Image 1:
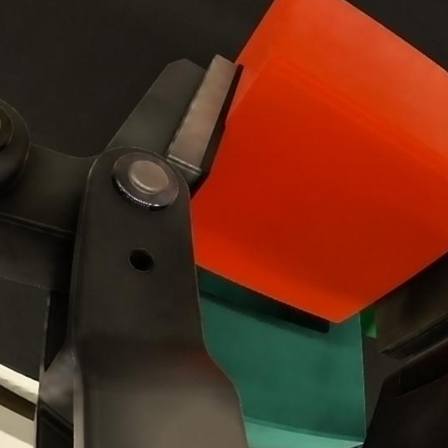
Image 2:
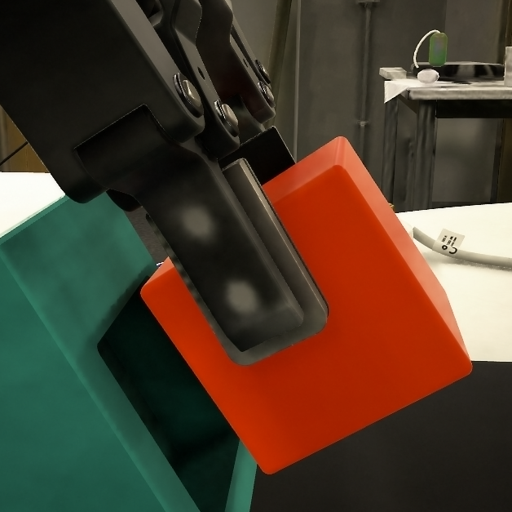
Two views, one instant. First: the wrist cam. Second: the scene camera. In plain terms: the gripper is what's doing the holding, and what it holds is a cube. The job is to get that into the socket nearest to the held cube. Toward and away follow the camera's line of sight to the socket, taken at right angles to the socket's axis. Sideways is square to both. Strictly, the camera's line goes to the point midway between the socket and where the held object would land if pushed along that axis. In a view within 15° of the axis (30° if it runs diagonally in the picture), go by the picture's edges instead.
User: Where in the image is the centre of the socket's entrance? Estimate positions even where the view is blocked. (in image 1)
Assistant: (256, 234)
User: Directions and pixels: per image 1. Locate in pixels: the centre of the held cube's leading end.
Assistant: (264, 210)
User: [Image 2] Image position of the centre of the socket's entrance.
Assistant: (179, 392)
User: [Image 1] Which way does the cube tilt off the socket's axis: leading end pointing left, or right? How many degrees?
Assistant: left, 3°
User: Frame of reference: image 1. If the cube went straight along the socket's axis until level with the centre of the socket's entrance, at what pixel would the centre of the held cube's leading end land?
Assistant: (239, 239)
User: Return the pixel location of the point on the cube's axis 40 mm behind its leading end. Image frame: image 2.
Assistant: (363, 261)
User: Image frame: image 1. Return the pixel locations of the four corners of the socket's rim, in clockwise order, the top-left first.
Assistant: (195, 144), (325, 207), (329, 335), (151, 268)
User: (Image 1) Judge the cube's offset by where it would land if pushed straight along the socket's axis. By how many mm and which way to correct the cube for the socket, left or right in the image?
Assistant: 2.5 mm right
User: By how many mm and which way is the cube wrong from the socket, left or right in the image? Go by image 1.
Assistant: 2.5 mm left
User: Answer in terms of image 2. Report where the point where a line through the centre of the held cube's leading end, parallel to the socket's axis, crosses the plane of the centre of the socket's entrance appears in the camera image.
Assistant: (173, 368)
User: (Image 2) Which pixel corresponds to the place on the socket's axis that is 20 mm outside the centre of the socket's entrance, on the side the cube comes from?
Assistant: (250, 358)
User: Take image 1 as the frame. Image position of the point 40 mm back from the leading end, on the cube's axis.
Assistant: (363, 102)
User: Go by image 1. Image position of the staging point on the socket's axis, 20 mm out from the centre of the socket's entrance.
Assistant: (294, 190)
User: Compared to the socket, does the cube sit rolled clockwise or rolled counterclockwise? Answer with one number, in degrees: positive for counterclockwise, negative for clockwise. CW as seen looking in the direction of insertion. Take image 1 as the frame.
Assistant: -2
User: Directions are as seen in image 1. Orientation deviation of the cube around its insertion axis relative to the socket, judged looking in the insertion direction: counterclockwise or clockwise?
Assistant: clockwise
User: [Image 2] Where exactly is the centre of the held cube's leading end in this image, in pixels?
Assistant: (220, 344)
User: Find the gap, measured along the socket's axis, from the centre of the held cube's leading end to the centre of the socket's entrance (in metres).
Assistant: 0.0136 m
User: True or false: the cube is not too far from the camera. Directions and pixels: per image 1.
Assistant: True
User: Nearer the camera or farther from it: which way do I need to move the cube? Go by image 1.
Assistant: Farther from it.
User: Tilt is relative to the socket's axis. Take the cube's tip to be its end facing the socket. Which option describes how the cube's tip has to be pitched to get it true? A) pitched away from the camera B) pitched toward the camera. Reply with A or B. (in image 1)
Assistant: B
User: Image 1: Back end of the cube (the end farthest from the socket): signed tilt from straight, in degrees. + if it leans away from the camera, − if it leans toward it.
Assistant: -3°
